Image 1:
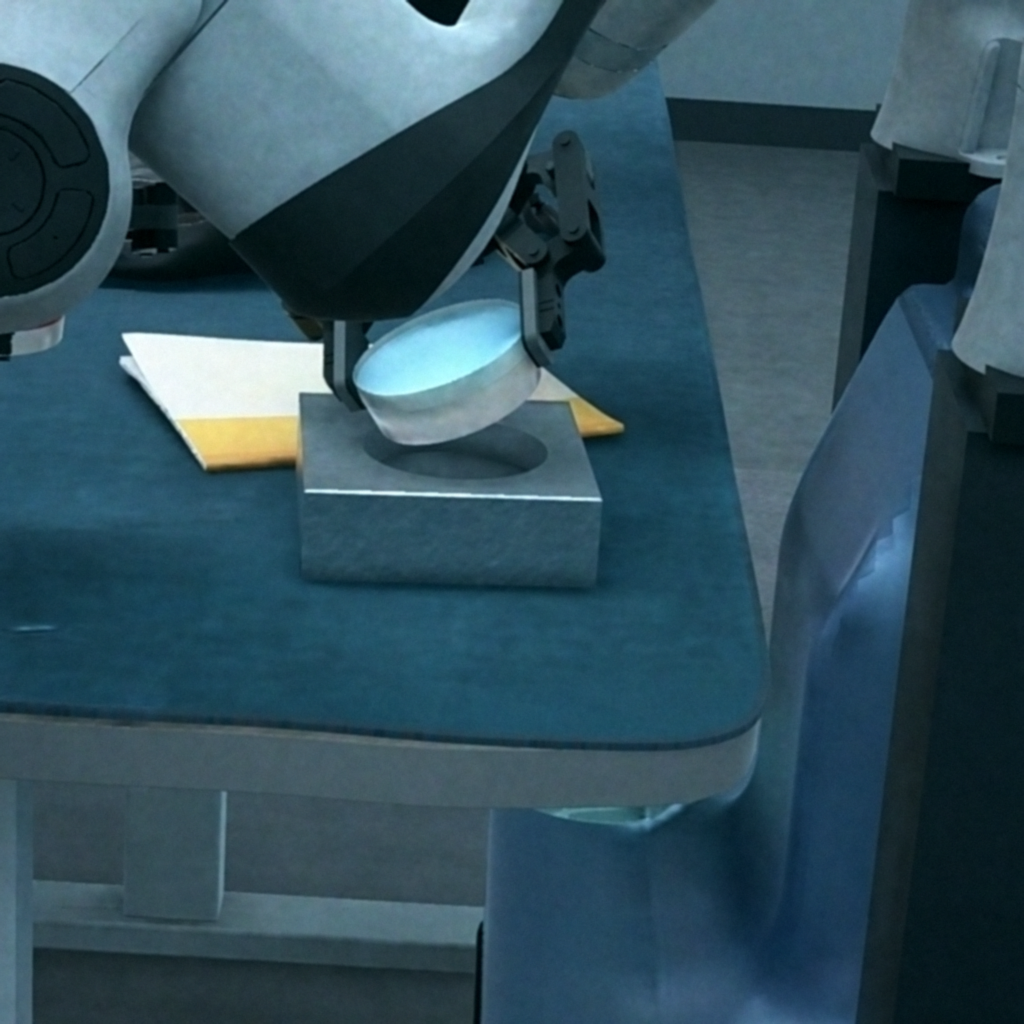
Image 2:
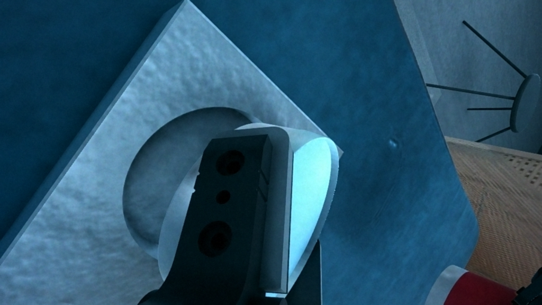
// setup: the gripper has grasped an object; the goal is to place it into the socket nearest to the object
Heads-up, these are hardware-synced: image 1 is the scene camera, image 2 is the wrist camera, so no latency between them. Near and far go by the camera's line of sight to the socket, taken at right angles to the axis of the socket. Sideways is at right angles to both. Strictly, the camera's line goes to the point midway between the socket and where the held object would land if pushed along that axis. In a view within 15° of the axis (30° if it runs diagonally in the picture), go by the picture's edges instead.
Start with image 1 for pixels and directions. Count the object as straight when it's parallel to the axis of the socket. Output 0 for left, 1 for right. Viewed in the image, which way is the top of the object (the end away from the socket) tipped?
0
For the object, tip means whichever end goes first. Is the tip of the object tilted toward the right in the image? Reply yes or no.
yes
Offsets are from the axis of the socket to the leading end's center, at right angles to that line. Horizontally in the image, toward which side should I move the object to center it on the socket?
The left.
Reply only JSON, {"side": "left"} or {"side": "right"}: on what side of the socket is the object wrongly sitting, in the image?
{"side": "right"}
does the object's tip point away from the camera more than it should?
yes
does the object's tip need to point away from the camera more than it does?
no
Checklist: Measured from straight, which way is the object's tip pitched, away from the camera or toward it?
The tip is pitched 8° away from the camera.
